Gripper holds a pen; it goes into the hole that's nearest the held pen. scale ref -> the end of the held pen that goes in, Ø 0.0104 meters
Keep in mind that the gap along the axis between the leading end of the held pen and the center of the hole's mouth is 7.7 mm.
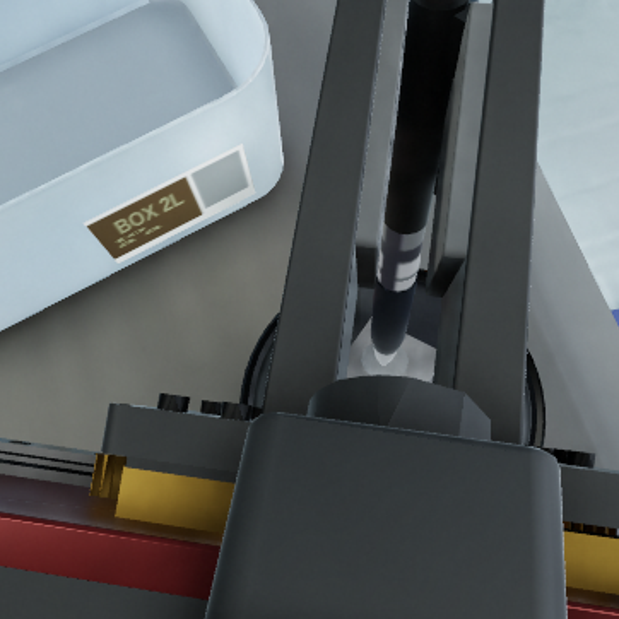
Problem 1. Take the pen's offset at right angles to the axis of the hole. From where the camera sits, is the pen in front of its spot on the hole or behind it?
in front
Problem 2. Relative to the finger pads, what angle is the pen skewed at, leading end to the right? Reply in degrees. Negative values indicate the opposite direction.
0
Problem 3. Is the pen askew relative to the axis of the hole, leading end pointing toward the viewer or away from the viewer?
Away
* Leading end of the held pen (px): (383, 362)
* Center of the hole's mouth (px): (384, 359)
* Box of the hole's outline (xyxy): [361, 340, 407, 379]
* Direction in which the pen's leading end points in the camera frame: [0.03, 0.46, 0.89]
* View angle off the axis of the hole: 33°
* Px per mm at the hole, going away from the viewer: 2.5
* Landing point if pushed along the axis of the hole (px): (381, 374)
